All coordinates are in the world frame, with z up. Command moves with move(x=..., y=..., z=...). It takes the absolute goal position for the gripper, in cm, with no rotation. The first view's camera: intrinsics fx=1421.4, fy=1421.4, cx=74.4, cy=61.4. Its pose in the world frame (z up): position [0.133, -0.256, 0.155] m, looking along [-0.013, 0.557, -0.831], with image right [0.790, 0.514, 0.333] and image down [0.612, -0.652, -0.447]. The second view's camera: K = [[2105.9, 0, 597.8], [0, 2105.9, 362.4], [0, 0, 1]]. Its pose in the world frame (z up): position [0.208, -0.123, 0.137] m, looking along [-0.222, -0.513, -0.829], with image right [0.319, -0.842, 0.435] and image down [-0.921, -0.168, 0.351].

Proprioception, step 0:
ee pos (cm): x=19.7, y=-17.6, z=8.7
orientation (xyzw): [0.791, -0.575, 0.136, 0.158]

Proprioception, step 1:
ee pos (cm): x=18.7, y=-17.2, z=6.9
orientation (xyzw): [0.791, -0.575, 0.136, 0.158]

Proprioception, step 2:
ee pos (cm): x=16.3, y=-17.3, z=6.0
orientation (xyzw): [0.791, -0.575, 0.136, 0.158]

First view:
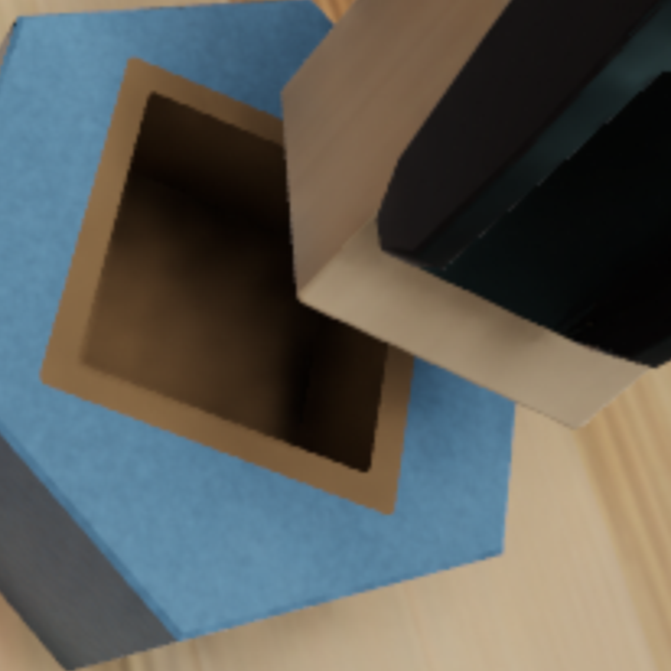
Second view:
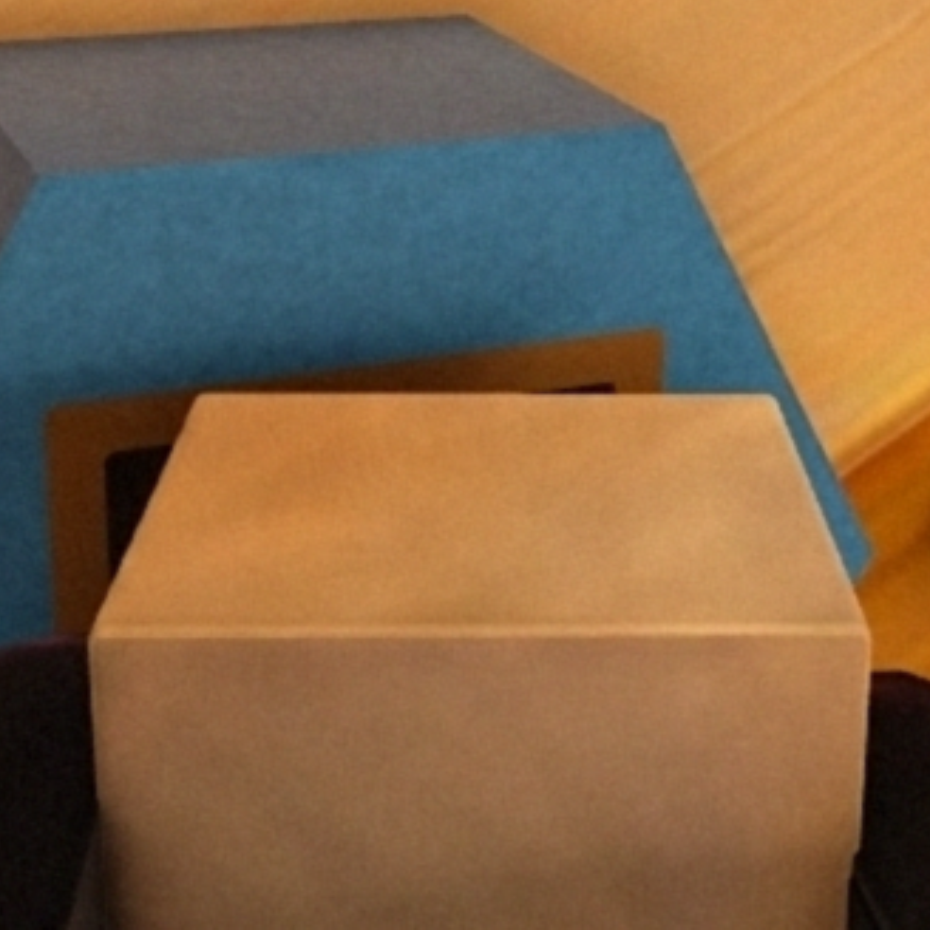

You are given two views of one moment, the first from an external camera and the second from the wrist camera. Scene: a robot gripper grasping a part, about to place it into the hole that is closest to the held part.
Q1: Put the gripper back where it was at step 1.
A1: move(x=18.7, y=-17.2, z=6.9)
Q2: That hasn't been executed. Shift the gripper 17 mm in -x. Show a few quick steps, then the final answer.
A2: Now at x=16.3, y=-17.3, z=6.0
Move by x=-1.7, y=0.0, z=0.0
x: 16.3 - 1.7 = 14.6
y: -17.3 + 0.0 = -17.3
z: 6.0 + 0.0 = 6.0
Answer: move(x=14.6, y=-17.3, z=6.0)
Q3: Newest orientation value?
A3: [0.791, -0.575, 0.136, 0.158]
